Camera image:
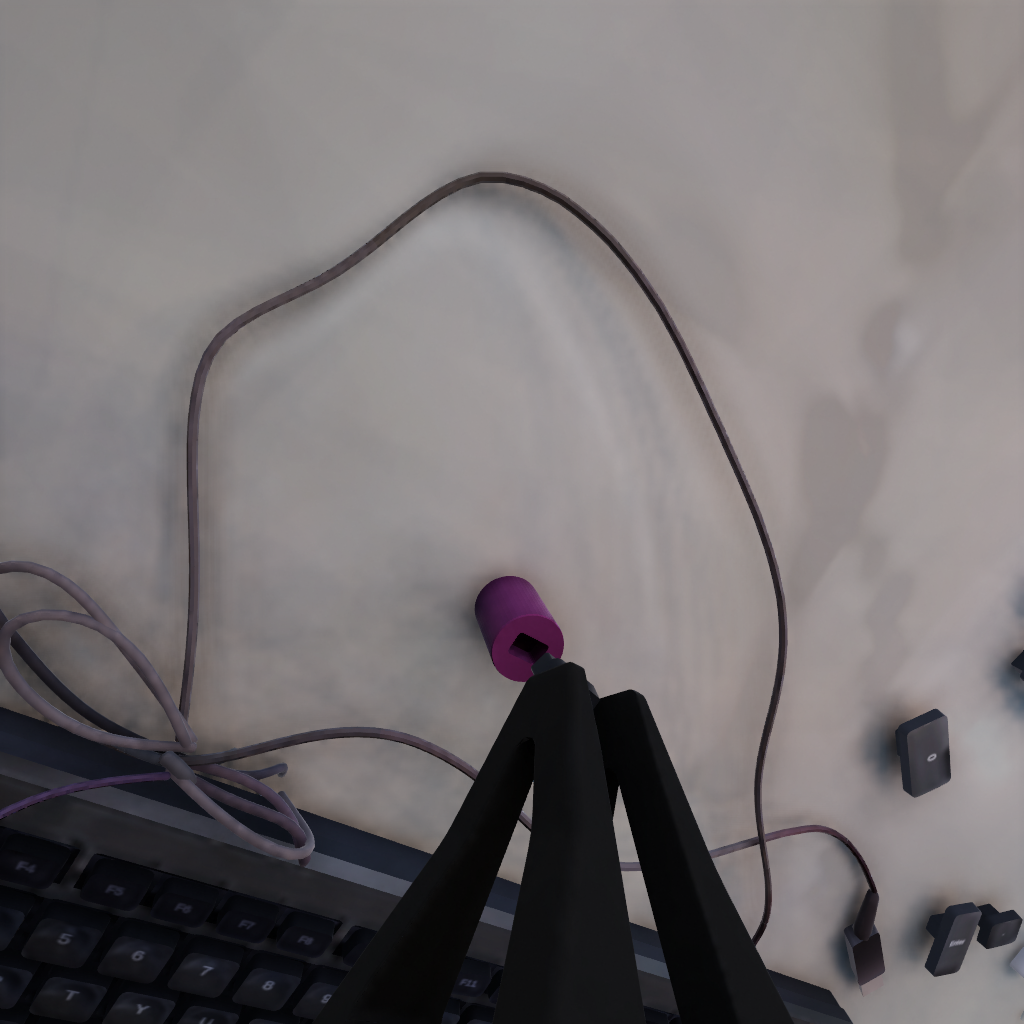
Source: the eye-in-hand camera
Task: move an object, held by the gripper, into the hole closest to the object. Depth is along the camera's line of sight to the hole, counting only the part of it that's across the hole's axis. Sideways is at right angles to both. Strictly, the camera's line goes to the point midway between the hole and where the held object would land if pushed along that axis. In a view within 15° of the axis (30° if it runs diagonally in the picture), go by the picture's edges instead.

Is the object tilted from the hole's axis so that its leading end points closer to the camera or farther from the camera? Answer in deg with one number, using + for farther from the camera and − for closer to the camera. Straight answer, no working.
-3
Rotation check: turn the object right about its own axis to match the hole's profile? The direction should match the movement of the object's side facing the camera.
No
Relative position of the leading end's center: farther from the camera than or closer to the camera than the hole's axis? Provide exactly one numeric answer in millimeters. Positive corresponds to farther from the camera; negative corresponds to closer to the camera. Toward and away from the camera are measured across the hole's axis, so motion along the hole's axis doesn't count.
-8.9
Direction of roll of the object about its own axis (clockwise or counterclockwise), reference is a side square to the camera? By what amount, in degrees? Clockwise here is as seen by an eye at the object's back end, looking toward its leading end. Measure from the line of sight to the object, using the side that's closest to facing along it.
Counterclockwise, 19 deg
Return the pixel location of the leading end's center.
(550, 669)
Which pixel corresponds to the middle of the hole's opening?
(528, 649)
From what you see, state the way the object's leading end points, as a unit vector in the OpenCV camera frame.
[-0.24, -0.34, 0.91]
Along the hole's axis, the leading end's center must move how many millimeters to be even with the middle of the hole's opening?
24.9 mm
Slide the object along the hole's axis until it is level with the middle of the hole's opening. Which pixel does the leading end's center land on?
(523, 619)
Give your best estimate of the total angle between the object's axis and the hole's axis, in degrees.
3 deg
